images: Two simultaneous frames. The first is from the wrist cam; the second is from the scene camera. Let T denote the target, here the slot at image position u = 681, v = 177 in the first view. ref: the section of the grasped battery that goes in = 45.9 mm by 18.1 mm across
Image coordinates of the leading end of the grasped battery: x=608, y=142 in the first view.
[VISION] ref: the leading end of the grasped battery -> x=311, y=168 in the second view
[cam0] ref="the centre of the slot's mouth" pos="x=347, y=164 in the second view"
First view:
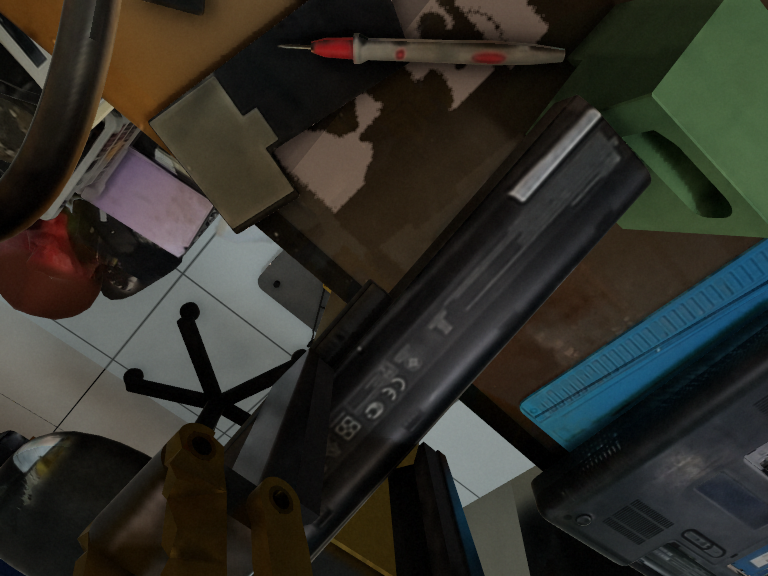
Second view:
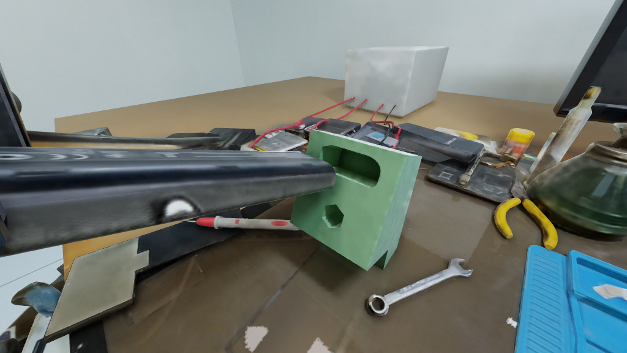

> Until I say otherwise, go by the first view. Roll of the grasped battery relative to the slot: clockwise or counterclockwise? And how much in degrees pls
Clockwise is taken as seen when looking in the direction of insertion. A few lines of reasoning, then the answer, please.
Across its leading end, its midline runs from x=568, y=96 to x=645, y=184
Matched to the slot, that would run from x=568, y=96 to x=645, y=184
So it's rolled about 0°
So: 0 degrees

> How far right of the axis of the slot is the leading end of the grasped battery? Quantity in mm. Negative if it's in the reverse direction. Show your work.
Leading end at x=608, y=142, slot at x=681, y=177
Gap along the axis ≈ 3.6 mm
Pushed straight in, it lands at x=614, y=134
Its miss has a component of 80.2 px left
Scale that way ≈ 2.9 px/mm
Offset = 80.2 / 2.9 = 27.7 mm
So: -27.7

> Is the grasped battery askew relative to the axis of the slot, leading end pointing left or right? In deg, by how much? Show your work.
Leading end at x=608, y=142
50 mm back along its center line: x=516, y=245
If it were straight, that would be at x=524, y=250
The difference has a component of 9.0 px left
At about 2.74 px/mm, that's 9.0 / 2.74 = 3.3 mm
Its tail end leans asin(3.3 / 50) = 4° that way, so its leading end points right
So: Right, 4 degrees

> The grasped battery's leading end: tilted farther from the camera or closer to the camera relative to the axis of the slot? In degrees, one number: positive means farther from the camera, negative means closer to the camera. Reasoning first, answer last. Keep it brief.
Leading end at x=608, y=142
50 mm back along its center line: x=516, y=245
If it were straight, that would be at x=524, y=250
The difference has a component of 0.3 px farther from the camera
At about 0.64 px/mm, that's 0.3 / 0.64 = 0.5 mm
Its tail end leans asin(0.5 / 50) = 1° that way, so its leading end points closer to the camera
So: -1

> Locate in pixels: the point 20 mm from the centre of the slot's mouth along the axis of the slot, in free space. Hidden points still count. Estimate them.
x=646, y=221

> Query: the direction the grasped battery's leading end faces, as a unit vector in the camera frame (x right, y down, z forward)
[0.66, -0.75, -0.05]

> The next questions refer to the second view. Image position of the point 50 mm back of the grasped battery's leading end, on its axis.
x=253, y=172

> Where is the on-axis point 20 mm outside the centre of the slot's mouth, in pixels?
x=331, y=164

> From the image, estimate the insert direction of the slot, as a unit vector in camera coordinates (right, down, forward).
[0.59, -0.05, 0.80]

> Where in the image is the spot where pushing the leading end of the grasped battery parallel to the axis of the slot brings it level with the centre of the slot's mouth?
x=314, y=168
